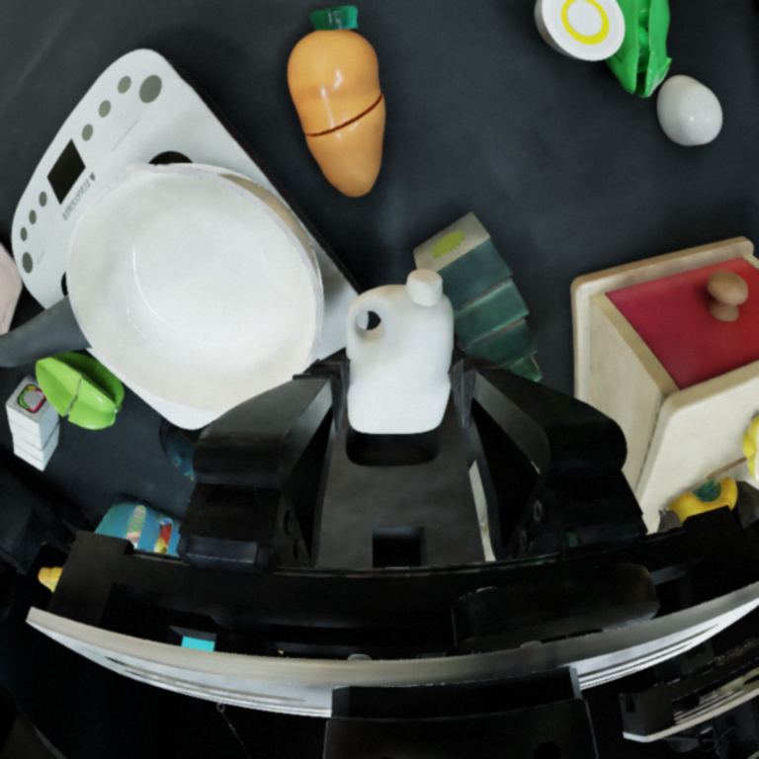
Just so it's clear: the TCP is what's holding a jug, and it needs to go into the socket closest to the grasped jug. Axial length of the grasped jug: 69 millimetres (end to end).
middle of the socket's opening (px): (393,440)
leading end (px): (395,411)
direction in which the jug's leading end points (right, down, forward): [-0.03, 0.72, 0.69]
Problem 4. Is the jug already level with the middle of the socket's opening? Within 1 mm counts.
no
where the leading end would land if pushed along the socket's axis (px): (393,437)
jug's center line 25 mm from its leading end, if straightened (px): (397,368)
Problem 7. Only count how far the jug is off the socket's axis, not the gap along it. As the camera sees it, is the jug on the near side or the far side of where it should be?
the far side
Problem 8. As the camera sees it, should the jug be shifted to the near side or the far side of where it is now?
the near side
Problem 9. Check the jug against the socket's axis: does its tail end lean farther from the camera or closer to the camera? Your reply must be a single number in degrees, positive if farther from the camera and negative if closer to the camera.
-2
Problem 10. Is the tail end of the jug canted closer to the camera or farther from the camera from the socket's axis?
closer
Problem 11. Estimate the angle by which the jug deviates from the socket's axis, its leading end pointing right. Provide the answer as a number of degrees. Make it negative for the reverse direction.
-1
